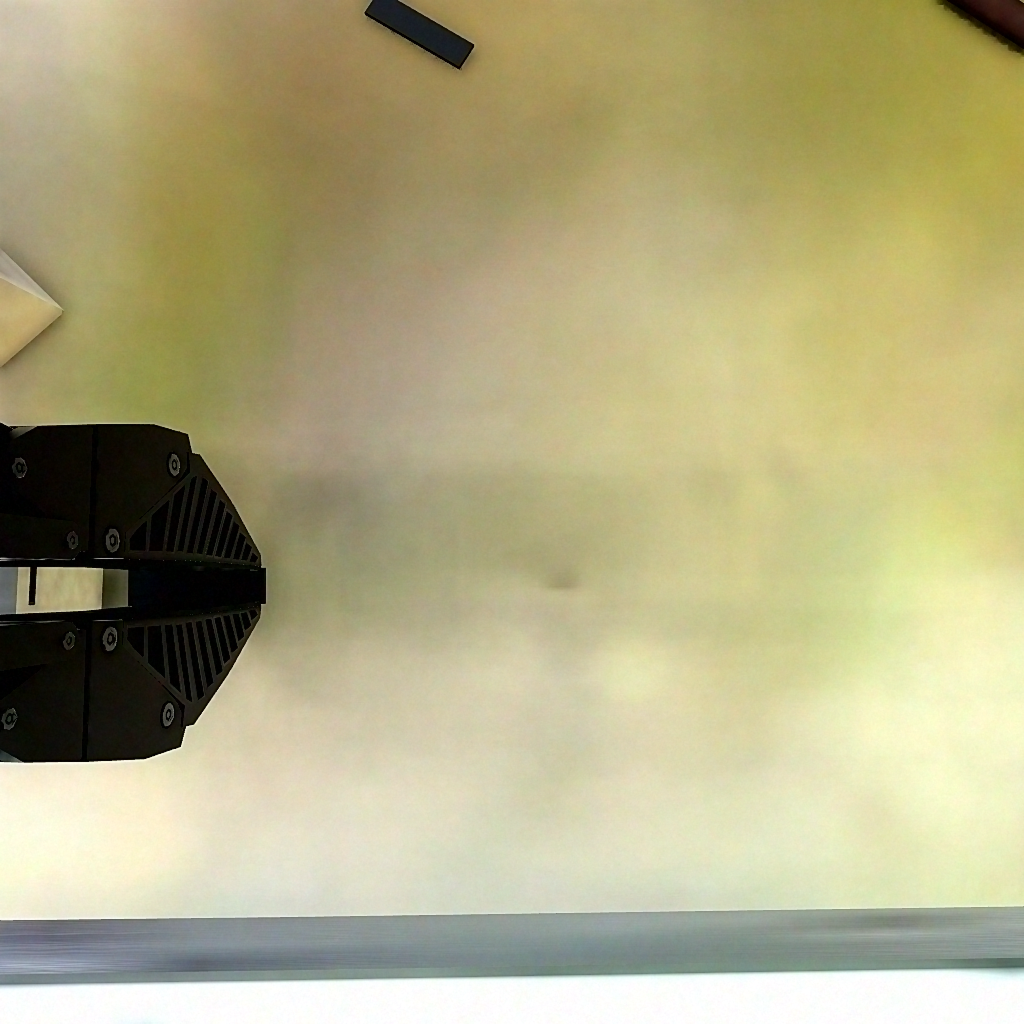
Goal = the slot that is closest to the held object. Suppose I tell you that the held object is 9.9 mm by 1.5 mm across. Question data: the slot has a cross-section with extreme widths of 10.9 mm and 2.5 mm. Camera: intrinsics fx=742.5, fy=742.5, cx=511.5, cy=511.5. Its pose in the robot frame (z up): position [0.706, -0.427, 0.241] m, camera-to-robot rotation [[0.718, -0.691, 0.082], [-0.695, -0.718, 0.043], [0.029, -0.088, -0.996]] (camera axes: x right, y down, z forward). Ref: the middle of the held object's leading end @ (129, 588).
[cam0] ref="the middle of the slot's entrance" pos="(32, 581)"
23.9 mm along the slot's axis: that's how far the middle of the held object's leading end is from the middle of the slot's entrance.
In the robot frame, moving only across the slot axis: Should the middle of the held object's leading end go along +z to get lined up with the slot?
yes
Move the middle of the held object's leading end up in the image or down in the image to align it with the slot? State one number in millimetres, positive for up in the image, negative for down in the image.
+1.8
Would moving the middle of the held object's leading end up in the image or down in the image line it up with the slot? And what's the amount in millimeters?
up, 1.8 mm
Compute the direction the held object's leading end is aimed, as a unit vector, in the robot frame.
[-0.73, 0.68, -0.06]
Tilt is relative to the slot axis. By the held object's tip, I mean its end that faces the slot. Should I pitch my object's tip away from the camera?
No.
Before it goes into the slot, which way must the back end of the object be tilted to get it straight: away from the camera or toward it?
The back end must be tilted 3° away from the camera.
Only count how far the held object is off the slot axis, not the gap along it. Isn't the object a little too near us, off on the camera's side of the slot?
No
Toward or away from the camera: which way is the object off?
Away from the camera
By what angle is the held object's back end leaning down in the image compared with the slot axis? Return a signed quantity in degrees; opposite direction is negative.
-1
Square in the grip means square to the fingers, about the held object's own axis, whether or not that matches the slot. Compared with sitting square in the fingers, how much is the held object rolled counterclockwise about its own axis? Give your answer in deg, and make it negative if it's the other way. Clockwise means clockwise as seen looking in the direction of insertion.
+2
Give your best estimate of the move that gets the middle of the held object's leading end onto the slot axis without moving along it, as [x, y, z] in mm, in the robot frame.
[1.2, 1.3, 3.8]
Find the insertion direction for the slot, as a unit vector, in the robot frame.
[-0.72, 0.69, 0.00]
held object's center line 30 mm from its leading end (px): (236, 586)
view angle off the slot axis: 59°
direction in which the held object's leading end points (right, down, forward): [-1.00, 0.02, 0.03]
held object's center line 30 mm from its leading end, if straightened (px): (239, 587)
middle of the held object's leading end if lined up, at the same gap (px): (122, 581)
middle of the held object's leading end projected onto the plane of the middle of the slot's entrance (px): (41, 588)
